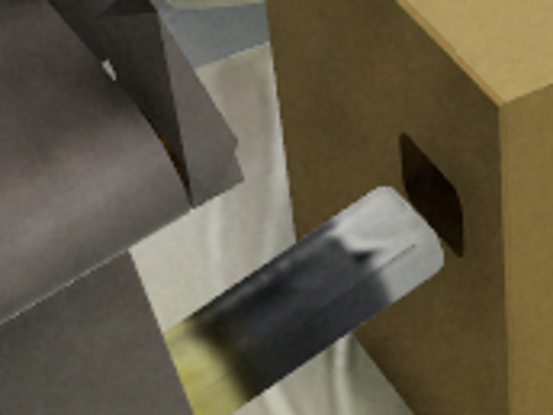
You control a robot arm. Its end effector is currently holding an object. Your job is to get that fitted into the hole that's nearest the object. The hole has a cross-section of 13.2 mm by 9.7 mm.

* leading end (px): (419, 221)
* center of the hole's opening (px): (431, 194)
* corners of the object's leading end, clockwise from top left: (385, 175), (438, 228), (453, 267), (401, 214)
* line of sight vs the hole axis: 70°
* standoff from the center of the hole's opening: 3.4 mm
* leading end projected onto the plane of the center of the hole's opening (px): (448, 209)
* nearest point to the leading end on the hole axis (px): (403, 206)
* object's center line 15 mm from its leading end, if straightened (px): (288, 275)
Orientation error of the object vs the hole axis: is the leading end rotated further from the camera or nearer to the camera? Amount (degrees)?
7° nearer
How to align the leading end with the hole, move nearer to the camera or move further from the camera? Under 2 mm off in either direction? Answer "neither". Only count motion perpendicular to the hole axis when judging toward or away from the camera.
further
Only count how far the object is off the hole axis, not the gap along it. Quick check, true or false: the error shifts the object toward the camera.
True
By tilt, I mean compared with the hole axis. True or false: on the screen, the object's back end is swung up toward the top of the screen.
False
